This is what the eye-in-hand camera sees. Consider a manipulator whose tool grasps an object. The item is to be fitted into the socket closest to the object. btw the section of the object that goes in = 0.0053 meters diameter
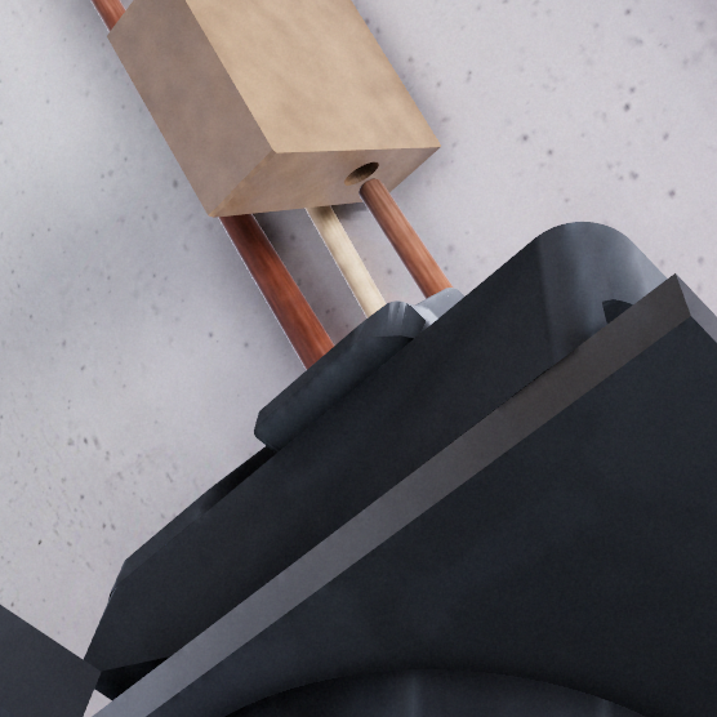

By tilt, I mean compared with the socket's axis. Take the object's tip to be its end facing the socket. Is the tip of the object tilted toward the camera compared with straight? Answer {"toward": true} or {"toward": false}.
{"toward": false}
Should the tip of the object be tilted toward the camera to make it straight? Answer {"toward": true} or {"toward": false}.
{"toward": true}
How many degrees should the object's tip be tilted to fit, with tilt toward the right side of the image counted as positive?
2°
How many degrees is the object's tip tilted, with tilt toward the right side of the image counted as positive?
-2°
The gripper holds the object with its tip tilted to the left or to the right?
The tip is tilted to the left.
